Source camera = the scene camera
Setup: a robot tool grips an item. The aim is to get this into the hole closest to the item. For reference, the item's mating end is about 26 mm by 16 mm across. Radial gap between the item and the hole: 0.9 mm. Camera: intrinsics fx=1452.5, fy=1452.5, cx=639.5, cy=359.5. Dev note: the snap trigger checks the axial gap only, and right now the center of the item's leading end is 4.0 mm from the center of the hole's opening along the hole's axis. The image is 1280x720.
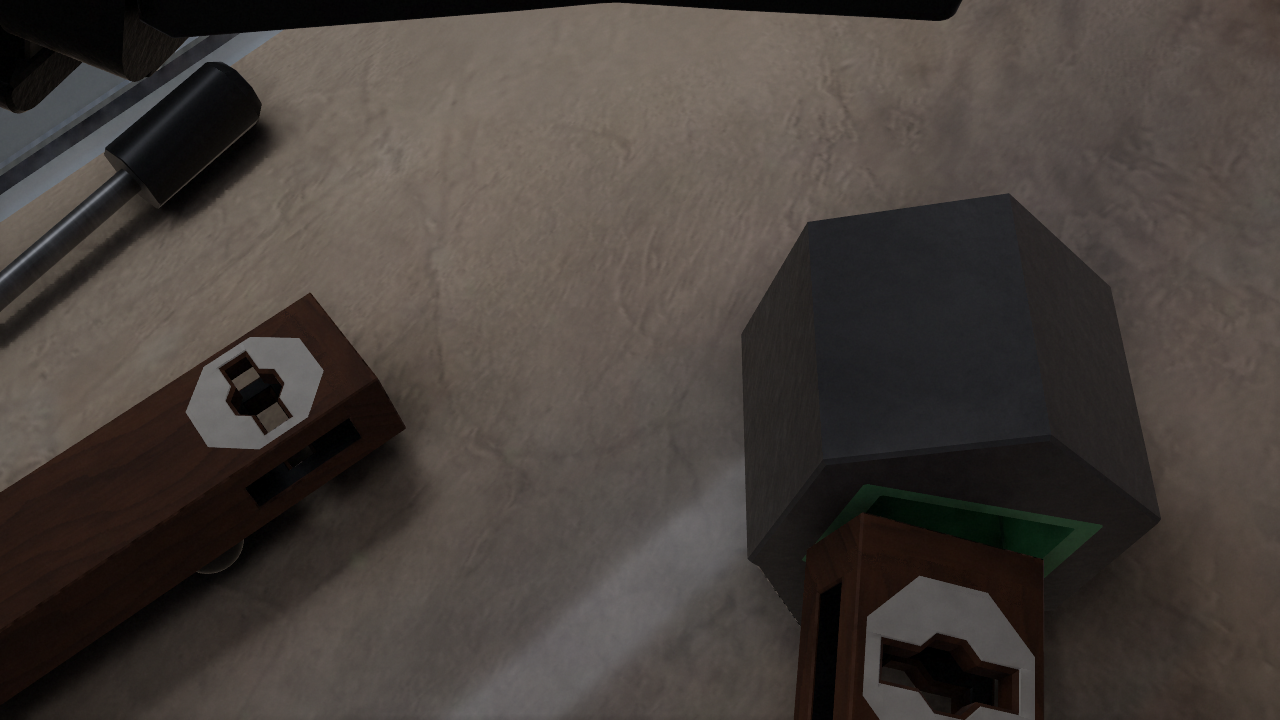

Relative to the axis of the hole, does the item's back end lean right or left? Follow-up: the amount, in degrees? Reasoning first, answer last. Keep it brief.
Leading end at (923, 553)
10 mm back along its center line: (920, 627)
If it were straight, that would be at (930, 623)
The difference has a component of 10.9 px left
At about 8.05 px/mm, that's 10.9 / 8.05 = 1.4 mm
Its back end leans asin(1.4 / 10) = 8° that way, so its leading end points right
So: 8° left

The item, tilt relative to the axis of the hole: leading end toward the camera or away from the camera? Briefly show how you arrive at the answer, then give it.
Leading end at (923, 553)
10 mm back along its center line: (920, 627)
If it were straight, that would be at (930, 623)
The difference has a component of 3.9 px away from the camera
At about 3.43 px/mm, that's 3.9 / 3.43 = 1.1 mm
Its back end leans asin(1.1 / 10) = 6° that way, so its leading end points toward the camera
So: Toward

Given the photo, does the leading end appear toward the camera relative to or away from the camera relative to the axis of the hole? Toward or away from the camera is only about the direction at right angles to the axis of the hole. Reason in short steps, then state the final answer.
Leading end at (923, 553), hole at (948, 543)
Gap along the axis ≈ 4.0 mm
Pushed straight in, it lands at (920, 526)
Its miss has a component of 19.9 px toward the camera
Scale that way ≈ 3.63 px/mm
Offset = 19.9 / 3.63 = 5.5 mm
So: Toward

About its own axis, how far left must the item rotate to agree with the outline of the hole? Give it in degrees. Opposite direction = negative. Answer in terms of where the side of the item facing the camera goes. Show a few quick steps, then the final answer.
Across its leading end, its midline runs from (832, 530) to (1010, 575)
Matched to the hole, that would run from (830, 532) to (1014, 573)
So it's rolled about 4° right
So: 4

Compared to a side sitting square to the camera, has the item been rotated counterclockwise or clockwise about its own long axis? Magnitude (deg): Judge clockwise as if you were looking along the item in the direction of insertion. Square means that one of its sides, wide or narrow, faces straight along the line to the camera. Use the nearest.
29° clockwise

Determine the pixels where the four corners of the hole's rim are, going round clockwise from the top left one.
(880, 494), (1075, 528), (1010, 587), (827, 557)

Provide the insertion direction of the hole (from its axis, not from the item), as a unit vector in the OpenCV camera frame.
[0.02, -0.81, 0.58]

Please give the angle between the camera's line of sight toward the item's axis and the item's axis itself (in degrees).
69

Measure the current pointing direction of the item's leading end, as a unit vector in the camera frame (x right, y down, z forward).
[0.13, -0.88, 0.46]

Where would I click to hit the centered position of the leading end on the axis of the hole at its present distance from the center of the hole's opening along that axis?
(952, 570)

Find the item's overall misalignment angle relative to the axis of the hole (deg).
10
